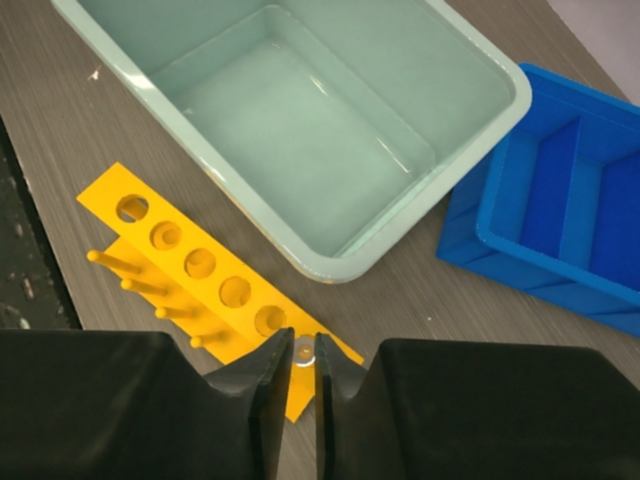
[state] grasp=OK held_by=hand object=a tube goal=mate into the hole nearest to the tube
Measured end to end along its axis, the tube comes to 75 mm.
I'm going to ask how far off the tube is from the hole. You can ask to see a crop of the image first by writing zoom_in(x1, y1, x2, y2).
zoom_in(260, 310, 360, 410)
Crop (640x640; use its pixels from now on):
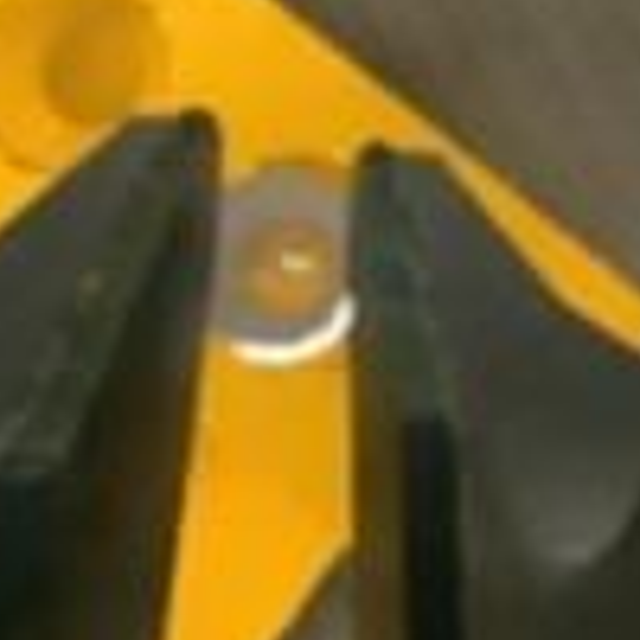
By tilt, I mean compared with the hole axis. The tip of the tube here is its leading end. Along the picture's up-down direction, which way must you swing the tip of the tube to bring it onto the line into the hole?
Upward
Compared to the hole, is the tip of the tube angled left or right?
Right.
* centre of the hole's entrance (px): [306, 261]
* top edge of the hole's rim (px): [307, 153]
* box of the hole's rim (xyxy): [202, 153, 408, 371]
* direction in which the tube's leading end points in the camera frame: [-0.03, 0.34, 0.94]
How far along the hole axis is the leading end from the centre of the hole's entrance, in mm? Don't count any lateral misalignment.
Unclear when looking along the axis: probably 0 to 17 mm. A side view would help.
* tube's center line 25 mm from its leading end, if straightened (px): [308, 292]
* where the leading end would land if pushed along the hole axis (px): [286, 260]
